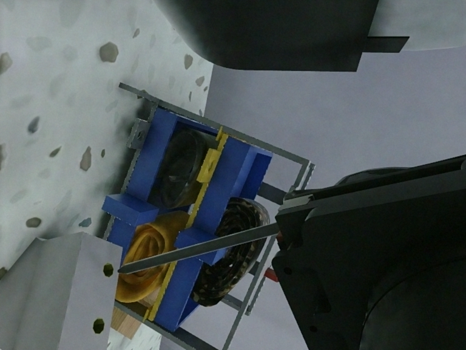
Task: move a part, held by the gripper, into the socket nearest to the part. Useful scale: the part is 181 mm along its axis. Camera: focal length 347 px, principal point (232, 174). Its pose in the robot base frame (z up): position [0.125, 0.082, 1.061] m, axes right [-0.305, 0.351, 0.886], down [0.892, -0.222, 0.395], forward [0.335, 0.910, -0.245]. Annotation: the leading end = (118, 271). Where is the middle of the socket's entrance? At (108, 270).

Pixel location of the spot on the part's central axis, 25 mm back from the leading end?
(147, 263)
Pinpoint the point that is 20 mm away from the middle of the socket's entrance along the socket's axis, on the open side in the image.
(130, 266)
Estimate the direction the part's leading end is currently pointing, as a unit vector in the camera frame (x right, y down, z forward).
[-0.87, 0.31, 0.38]
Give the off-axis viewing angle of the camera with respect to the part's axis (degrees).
46
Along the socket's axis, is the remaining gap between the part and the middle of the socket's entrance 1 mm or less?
No
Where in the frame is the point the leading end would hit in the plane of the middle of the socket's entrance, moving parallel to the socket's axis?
(105, 273)
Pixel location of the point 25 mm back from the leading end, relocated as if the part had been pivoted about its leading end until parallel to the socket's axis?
(147, 266)
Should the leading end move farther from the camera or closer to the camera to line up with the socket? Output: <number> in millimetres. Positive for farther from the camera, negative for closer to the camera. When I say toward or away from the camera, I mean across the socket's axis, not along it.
3.3
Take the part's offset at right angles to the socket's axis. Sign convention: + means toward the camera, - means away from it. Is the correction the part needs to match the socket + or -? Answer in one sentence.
The correction is -.
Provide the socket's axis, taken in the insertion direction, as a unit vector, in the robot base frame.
[0.61, 0.00, -0.79]
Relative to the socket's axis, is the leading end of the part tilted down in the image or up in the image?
Down
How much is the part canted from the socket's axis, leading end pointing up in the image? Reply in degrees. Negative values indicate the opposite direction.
-4
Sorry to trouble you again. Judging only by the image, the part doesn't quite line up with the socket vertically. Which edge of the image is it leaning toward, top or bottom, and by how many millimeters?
Bottom, 1.9 mm
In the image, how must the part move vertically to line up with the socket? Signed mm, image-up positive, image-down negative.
+1.9 mm
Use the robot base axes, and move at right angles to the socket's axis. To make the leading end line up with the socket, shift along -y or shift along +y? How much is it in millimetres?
3.7 mm +y
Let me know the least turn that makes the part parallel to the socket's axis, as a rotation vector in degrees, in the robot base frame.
[1, 4, 1]
